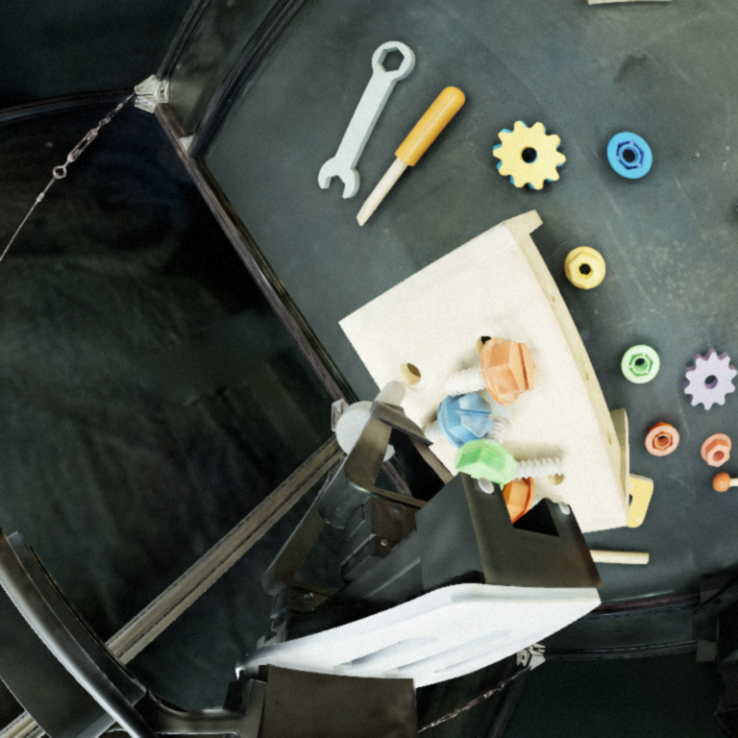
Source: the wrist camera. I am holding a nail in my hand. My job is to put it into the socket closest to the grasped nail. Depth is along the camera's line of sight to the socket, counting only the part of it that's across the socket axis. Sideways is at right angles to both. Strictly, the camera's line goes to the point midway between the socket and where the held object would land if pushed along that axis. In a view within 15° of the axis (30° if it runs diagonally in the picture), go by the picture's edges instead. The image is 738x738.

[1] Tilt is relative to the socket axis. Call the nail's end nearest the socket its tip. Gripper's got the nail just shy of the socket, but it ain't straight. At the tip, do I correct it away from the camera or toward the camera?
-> Toward
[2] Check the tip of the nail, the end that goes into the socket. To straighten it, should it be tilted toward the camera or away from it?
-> Toward the camera
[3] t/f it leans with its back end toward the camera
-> true
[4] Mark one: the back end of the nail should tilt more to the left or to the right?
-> left
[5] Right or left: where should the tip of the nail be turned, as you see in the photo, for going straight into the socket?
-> right
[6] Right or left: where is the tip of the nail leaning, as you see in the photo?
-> left
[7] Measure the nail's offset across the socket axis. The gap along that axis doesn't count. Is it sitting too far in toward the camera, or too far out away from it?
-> Too far out away from it
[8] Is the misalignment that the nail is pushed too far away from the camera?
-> Yes
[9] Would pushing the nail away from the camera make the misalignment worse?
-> Yes
